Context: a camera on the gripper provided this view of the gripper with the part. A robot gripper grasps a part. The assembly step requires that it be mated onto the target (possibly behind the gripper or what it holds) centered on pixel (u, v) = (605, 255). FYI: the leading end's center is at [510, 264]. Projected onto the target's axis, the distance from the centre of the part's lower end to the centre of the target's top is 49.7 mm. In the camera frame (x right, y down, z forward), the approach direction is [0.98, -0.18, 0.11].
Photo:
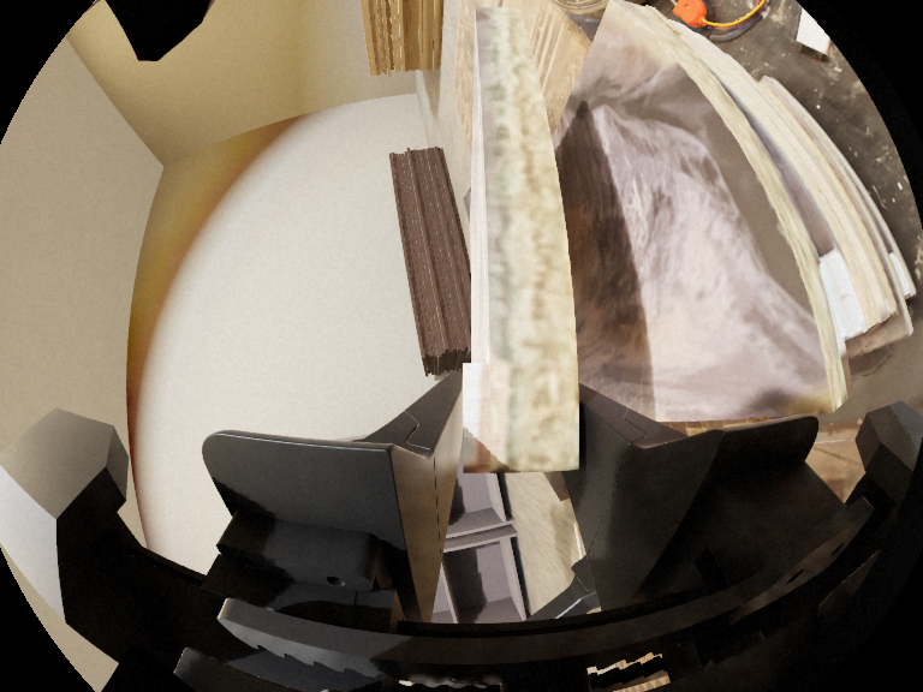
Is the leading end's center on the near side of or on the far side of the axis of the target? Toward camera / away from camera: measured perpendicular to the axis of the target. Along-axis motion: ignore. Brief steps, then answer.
Leading end at [510, 264], target at [605, 255]
Gap along the axis ≈ 49.7 mm
Pushed straight on, it lands at [586, 255]
Its miss has a component of 19.0 px to the far side
Scale that way ≈ 0.85 px/mm
Offset = 19.0 / 0.85 = 22.4 mm
So: far side

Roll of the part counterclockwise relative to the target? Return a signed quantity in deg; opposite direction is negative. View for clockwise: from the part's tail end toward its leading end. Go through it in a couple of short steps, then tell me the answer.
Across its leading end, its midline runs from [502, 143] to [514, 432]
Matched to the target, that would run from [502, 145] to [515, 432]
So it's rolled about 1° clockwise
So: -1

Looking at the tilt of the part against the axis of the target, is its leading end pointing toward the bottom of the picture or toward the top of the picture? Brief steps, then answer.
Leading end at [510, 264]
20 mm back along its center line: [475, 264]
If it were straight, that would be at [476, 269]
The difference has a component of 5.3 px toward the top of the picture
At about 1.77 px/mm, that's 5.3 / 1.77 = 3.0 mm
Its tail end leans asin(3.0 / 20) = 9° that way, so its leading end points toward the bottom of the picture
So: down

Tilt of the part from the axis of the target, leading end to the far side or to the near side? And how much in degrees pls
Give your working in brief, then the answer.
If it were straight, the part would be seen about 73° from end-on
It's seen about 82° from end-on
Its tail end leans 82 - 73 = 9° to the far side, so its leading end points to the near side
So: near side, 9°

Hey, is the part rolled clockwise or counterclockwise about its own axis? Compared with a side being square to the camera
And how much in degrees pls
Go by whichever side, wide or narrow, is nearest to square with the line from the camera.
counterclockwise, 23°

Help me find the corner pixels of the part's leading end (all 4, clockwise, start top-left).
[519, 7], [578, 469], [496, 421], [492, 217]

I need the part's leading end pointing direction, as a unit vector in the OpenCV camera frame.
[1.00, 0.00, -0.01]

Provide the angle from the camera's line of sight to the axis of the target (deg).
58°

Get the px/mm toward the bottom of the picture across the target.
1.8
